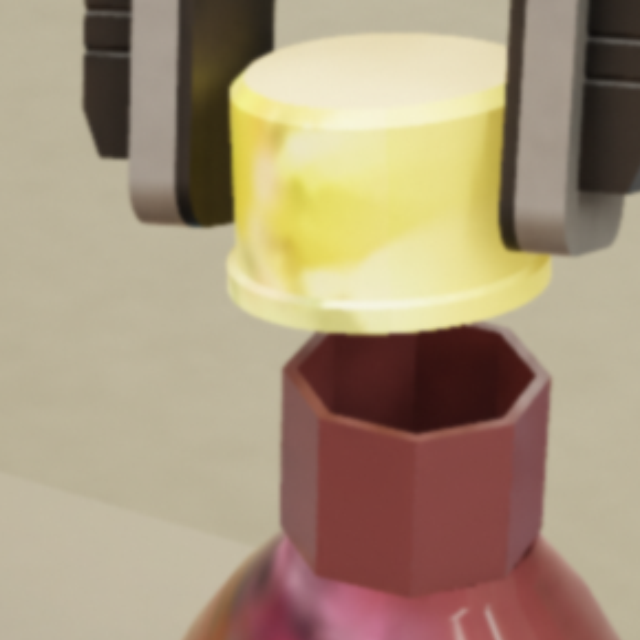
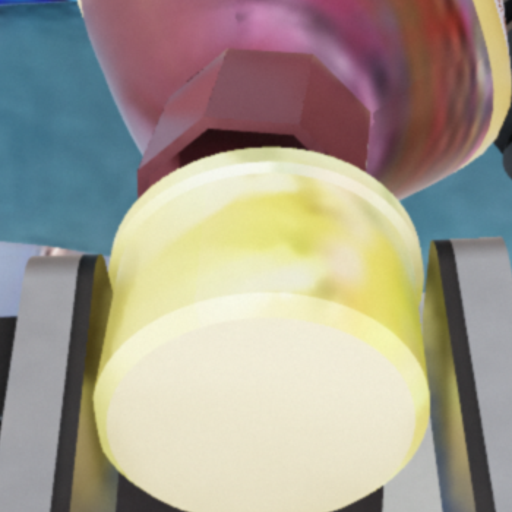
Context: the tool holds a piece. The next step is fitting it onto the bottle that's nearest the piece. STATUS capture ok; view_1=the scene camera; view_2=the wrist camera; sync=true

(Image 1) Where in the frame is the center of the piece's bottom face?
[389, 281]

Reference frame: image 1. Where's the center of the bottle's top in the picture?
[416, 370]

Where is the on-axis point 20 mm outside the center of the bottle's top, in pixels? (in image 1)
[423, 199]

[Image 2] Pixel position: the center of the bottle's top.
[249, 221]

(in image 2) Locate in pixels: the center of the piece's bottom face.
[266, 268]

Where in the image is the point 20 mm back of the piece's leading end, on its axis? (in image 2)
[267, 406]

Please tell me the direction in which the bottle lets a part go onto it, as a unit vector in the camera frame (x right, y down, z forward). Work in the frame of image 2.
[0.10, -0.46, 0.88]

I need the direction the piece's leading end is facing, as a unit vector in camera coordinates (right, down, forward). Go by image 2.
[-0.02, -0.56, 0.83]

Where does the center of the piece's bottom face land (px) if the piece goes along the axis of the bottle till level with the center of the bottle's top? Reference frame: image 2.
[277, 221]

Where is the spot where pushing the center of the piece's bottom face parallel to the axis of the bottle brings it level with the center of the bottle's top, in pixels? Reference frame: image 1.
[386, 365]

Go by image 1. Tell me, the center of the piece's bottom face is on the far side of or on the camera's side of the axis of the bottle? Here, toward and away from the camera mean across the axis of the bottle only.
Far side

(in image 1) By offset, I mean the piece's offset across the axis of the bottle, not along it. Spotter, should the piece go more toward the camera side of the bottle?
Yes

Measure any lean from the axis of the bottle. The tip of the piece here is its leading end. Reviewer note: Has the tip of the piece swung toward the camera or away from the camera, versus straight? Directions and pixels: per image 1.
The tip has swung 8.5° toward the camera.

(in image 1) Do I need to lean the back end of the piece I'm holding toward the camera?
Yes.

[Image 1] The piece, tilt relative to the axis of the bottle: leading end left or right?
Right

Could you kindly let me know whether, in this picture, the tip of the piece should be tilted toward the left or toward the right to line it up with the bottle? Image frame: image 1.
The tip should be tilted toward the left.

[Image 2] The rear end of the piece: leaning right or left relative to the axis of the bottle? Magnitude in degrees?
Right, 8.1°
